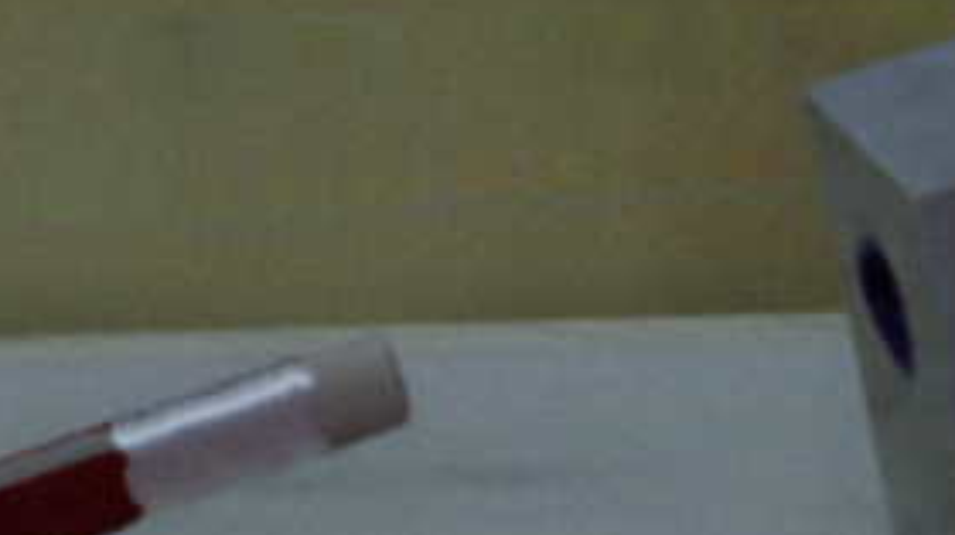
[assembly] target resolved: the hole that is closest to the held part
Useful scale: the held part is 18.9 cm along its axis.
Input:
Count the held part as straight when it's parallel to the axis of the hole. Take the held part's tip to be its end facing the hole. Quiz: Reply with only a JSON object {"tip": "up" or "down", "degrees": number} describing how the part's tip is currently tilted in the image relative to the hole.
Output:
{"tip": "up", "degrees": 2}
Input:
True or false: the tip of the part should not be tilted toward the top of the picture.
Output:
True
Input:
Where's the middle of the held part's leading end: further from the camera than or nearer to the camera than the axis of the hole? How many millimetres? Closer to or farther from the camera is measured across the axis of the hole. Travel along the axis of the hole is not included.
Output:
Nearer, 6.7 mm
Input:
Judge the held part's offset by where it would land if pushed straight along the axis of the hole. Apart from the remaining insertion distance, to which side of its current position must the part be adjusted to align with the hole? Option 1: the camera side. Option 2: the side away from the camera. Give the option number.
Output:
2
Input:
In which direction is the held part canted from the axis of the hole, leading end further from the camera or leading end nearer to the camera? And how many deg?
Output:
Nearer, 1 deg
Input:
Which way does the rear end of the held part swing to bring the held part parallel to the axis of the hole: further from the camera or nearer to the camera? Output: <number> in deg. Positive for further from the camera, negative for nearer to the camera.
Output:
-1
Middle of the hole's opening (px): (885,303)
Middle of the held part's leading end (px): (396,372)
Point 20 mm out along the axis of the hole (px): (614,392)
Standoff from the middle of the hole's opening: 34.7 mm
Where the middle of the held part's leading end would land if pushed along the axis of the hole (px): (882,215)
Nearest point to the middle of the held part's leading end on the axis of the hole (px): (409,460)
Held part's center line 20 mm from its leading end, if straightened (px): (105,466)
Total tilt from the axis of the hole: 2 deg
